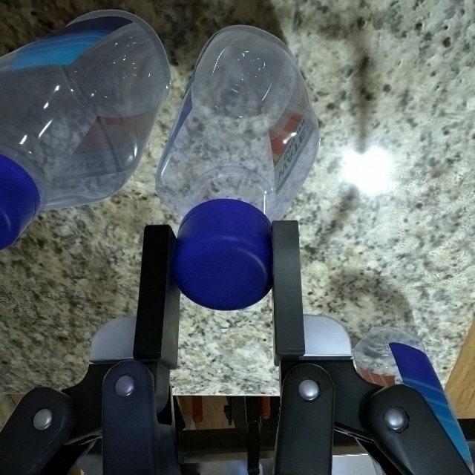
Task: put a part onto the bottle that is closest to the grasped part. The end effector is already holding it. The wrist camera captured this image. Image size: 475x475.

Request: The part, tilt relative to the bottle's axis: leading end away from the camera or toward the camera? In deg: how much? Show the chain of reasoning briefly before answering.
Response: Leading end at [226, 239]
10 mm back along its center line: [224, 260]
If it were straight, that would be at [224, 259]
The difference has a component of 0.3 px away from the camera
At about 2.56 px/mm, that's 0.3 / 2.56 = 0.1 mm
Its tail end leans asin(0.1 / 10) = 1° that way, so its leading end points toward the camera
=> 1° toward
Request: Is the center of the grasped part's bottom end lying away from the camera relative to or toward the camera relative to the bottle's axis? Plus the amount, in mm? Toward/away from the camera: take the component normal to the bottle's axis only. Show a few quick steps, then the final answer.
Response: Leading end at [226, 239], bottle at [229, 230]
Gap along the axis ≈ 7.9 mm
Pushed straight on, it lands at [228, 224]
Its miss has a component of 5.5 px toward the camera
Scale that way ≈ 2.43 px/mm
Offset = 5.5 / 2.43 = 2.3 mm
=> 2.3 mm toward
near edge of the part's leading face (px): [230, 197]
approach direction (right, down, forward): [0.04, -0.61, 0.79]
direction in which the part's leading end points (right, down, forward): [0.03, -0.62, 0.79]
